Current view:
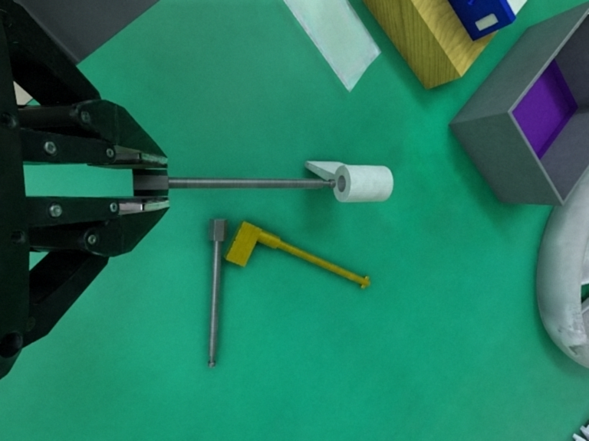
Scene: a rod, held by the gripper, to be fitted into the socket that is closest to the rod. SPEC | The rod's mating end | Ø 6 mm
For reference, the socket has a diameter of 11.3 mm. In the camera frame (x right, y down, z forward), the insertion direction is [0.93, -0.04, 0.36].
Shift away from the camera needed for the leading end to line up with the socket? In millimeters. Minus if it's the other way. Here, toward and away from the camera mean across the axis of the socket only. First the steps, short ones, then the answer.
Leading end at [334, 183], socket at [341, 183]
Gap along the axis ≈ 6.3 mm
Pushed straight in, it lands at [342, 183]
Its miss has a component of 1.3 px nearer to the camera
Scale that way ≈ 0.75 px/mm
Offset = 1.3 / 0.75 = 1.7 mm
Answer: 1.7

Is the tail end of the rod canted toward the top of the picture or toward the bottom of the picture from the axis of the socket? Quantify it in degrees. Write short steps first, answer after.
Leading end at [334, 183]
50 mm back along its center line: [262, 183]
If it were straight, that would be at [259, 183]
The difference has a component of 0.4 px toward the top of the picture
At about 1.71 px/mm, that's 0.4 / 1.71 = 0.2 mm
Its tail end leans asin(0.2 / 50) = 0° that way
Answer: 0°

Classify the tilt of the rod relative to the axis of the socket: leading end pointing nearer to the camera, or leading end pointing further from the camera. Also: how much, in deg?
further, 5°

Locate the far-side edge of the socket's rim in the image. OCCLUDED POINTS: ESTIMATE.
[337, 183]

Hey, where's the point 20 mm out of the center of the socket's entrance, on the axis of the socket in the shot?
[313, 183]
